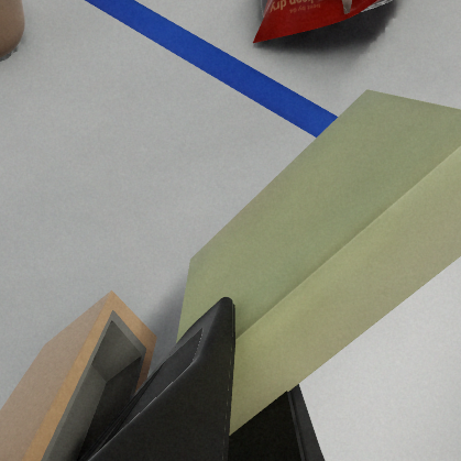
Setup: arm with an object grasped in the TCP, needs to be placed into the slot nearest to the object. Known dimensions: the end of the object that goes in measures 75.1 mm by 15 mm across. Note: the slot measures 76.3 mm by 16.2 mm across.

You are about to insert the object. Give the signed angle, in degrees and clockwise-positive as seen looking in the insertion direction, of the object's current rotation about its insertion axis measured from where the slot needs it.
-2°

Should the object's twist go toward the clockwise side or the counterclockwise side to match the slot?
clockwise

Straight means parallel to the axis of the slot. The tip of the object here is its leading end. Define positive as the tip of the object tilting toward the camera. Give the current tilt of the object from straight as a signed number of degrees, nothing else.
-4

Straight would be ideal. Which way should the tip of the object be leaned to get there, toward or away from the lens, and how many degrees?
Toward the lens, 4°

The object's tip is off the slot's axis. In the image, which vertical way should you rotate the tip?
Up

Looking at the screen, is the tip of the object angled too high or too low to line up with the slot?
Too low

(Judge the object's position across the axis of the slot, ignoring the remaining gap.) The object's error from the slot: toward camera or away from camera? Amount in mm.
Away from camera, 5.4 mm.

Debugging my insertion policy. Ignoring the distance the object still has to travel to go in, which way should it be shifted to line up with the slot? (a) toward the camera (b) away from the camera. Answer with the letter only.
a

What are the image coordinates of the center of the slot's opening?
(102, 404)

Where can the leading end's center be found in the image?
(199, 330)

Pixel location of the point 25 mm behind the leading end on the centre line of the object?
(267, 272)

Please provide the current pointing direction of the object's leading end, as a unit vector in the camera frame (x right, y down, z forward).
[-0.72, 0.65, 0.24]

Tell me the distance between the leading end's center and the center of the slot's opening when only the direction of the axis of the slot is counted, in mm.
33.3

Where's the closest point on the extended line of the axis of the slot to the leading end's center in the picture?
(194, 335)

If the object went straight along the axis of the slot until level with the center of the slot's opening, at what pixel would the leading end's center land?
(110, 397)
